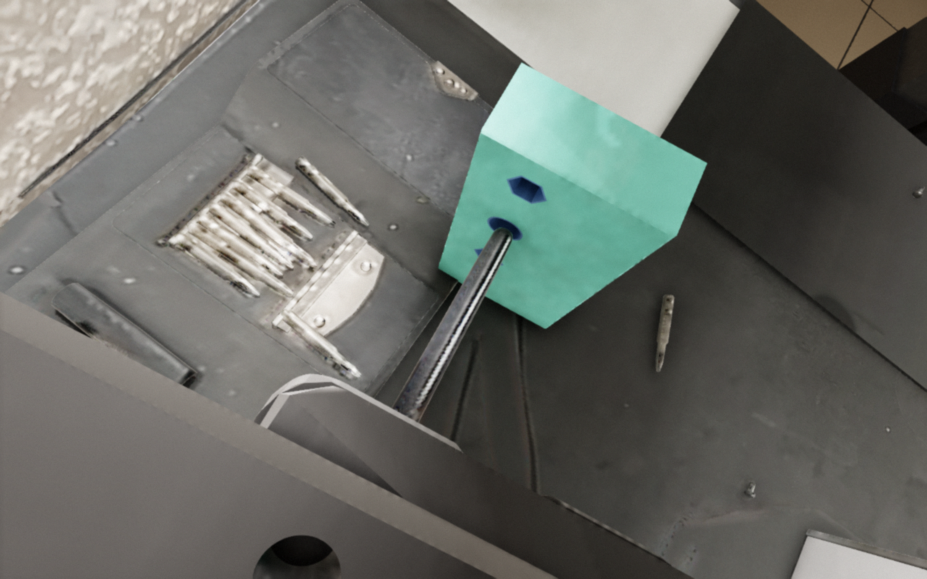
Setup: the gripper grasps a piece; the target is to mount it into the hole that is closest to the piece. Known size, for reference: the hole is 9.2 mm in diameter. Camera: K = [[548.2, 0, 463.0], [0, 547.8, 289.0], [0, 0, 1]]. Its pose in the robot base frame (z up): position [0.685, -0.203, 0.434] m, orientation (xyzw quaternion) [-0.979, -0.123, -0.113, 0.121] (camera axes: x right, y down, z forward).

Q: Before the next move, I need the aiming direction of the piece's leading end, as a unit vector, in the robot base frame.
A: [0.26, 0.96, 0.06]
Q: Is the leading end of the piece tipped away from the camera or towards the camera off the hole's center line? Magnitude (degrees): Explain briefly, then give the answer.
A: If it were straight, the piece would be seen about 65° from end-on
It's seen about 68° from end-on
Its tail end leans 68 - 65 = 3° away from the camera, so its leading end points towards the camera
So: Towards, 3 degrees
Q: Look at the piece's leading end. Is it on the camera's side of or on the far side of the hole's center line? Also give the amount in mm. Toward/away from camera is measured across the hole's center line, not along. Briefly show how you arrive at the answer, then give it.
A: Leading end at (506, 229), hole at (504, 228)
Gap along the axis ≈ 1.8 mm
Pushed straight in, it lands at (509, 223)
Its miss has a component of 7.0 px towards the camera
Scale that way ≈ 1.69 px/mm
Offset = 7.0 / 1.69 = 4.1 mm
So: Camera's side, 4.1 mm
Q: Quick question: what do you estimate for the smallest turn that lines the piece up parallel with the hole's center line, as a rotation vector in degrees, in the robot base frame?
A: [-3, 1, 0]
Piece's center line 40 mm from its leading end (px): (430, 368)
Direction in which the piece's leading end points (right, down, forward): [0.47, -0.85, 0.25]
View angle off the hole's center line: 65 degrees
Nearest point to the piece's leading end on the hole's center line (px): (501, 234)
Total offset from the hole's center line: 4.2 mm
